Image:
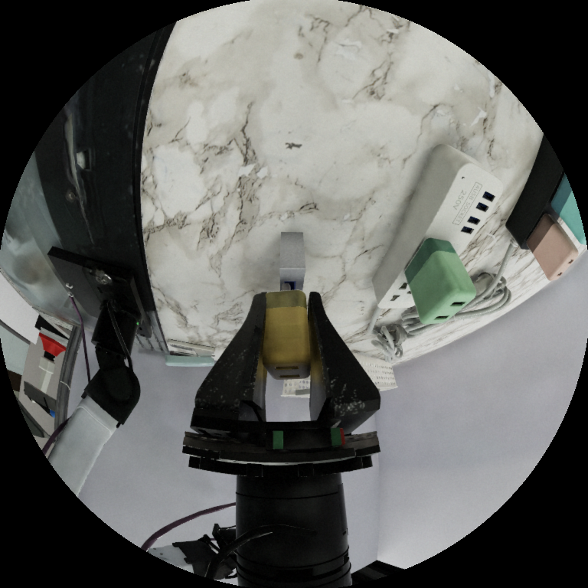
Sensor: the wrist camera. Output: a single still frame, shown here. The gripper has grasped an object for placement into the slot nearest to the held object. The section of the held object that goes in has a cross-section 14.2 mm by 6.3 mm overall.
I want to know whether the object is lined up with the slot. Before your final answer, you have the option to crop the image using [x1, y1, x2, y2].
[230, 270, 330, 370]
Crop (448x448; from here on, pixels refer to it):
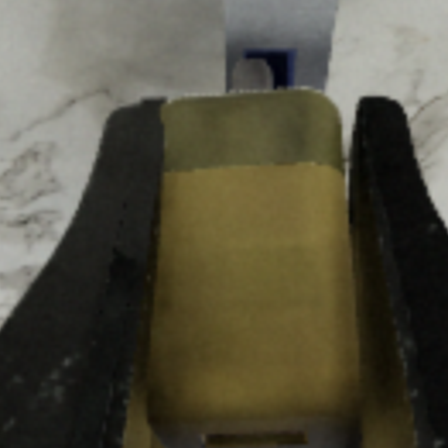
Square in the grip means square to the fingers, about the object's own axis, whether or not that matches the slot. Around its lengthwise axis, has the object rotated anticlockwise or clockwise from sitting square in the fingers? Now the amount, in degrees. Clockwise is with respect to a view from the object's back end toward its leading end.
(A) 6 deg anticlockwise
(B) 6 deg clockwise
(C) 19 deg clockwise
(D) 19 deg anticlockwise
A
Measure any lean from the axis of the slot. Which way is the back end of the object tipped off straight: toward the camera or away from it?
The back end is tipped toward the camera.
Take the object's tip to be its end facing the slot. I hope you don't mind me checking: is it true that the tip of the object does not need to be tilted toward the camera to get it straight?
No
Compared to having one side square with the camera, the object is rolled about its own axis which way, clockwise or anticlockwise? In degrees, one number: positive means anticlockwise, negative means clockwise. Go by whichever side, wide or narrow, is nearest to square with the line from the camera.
+6
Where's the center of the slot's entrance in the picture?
x=268, y=80
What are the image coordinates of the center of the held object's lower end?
x=255, y=86
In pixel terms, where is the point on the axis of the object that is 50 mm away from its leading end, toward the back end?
x=259, y=375
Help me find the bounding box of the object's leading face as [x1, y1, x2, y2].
[234, 56, 275, 113]
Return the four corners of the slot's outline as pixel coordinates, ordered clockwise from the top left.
x=246, y=52, x=293, y=52, x=289, y=105, x=246, y=105
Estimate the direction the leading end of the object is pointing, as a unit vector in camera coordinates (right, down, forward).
[-0.03, -0.79, 0.61]
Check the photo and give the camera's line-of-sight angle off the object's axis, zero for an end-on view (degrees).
51 deg
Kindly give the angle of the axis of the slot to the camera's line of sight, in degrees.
56 deg
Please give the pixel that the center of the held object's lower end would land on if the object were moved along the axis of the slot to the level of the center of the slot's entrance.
x=255, y=80
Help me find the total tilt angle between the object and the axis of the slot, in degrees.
5 deg
